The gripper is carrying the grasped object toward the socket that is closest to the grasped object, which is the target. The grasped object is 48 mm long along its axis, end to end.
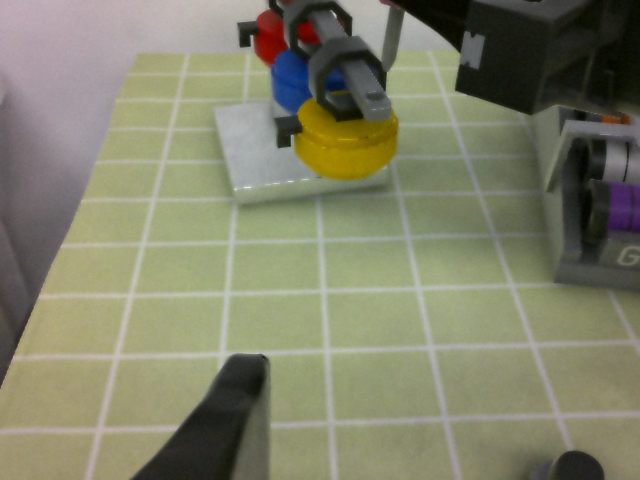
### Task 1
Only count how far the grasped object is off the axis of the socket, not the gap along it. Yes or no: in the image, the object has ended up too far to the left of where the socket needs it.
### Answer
No
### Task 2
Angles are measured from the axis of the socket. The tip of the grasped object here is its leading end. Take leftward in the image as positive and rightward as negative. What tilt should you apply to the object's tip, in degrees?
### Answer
-6°
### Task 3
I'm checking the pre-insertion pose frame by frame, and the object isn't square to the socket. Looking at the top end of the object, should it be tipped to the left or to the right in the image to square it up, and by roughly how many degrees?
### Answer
To the left, about 6°
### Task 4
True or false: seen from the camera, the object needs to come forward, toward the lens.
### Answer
True
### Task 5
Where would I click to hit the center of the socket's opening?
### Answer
(375, 95)
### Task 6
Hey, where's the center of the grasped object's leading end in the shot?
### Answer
(386, 70)
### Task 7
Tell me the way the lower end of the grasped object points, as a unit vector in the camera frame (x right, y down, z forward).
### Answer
[-0.11, 0.77, 0.63]
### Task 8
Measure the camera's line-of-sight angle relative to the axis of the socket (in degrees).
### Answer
62
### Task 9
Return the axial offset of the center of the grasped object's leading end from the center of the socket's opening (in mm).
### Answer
9.1
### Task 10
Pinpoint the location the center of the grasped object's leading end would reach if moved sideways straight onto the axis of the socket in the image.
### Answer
(376, 73)
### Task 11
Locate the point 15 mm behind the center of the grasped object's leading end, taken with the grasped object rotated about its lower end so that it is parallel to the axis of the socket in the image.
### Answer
(388, 31)
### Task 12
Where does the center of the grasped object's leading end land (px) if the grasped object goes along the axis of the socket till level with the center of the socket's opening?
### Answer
(384, 93)
